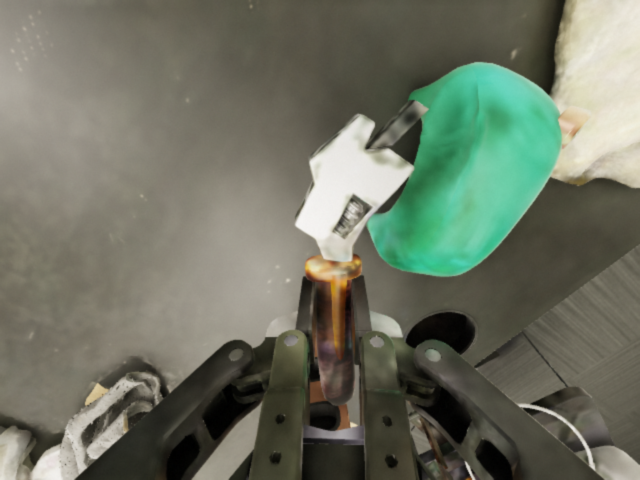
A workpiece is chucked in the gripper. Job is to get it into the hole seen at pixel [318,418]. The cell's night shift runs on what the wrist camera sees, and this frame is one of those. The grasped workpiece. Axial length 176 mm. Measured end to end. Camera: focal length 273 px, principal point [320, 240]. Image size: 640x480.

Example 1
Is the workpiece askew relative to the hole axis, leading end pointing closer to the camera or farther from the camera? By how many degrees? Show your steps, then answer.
If it were straight, the workpiece would be seen about 34° from end-on
It's seen about 32° from end-on
Its tail end leans 34 - 32 = 2° closer to the camera, so its leading end points farther from the camera
Answer: 2 deg farther
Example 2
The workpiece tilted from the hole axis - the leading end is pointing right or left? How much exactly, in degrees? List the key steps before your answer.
Leading end at [339, 399]
50 mm back along its center line: [337, 346]
If it were straight, that would be at [328, 345]
The difference has a component of 9.0 px right
At about 1.72 px/mm, that's 9.0 / 1.72 = 5.2 mm
Its tail end leans asin(5.2 / 50) = 6° that way, so its leading end points left
Answer: 6 deg left
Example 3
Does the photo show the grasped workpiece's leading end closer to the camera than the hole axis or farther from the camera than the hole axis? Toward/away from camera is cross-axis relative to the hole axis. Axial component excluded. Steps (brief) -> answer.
Leading end at [339, 399], hole at [318, 418]
Gap along the axis ≈ 2.3 mm
Pushed straight in, it lands at [339, 402]
Its miss has a component of 9.3 px farther from the camera
Scale that way ≈ 1.51 px/mm
Offset = 9.3 / 1.51 = 6.2 mm
Answer: farther
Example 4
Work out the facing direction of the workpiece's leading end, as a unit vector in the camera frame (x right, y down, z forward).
[0.05, 0.89, 0.46]
